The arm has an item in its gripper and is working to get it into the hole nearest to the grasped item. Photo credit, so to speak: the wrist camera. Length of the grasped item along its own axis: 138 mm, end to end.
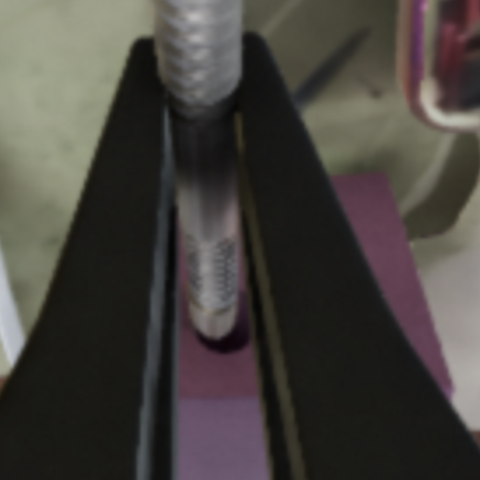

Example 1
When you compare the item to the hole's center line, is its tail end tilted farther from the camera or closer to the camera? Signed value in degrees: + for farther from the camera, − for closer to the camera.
-11
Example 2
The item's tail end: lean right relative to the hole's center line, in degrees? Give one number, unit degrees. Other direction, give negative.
1
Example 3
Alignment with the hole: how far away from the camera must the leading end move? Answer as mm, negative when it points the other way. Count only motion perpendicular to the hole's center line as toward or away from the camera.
1.7
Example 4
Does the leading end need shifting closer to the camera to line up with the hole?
no
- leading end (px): x=213, y=320
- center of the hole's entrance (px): x=223, y=317
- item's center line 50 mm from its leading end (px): x=209, y=222
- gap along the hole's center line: 2.9 mm
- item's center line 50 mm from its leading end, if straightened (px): x=196, y=151
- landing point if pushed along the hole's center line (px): x=214, y=328
